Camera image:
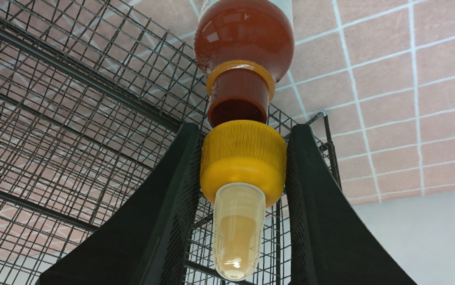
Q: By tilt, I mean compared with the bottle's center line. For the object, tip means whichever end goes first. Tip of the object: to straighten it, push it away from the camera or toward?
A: Toward
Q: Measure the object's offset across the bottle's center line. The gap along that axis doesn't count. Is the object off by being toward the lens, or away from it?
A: Away from the lens, 4.6 mm.
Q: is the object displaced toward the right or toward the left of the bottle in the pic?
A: toward the right
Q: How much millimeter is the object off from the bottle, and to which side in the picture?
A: 4.1 mm to the right
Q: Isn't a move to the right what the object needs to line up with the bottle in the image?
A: No
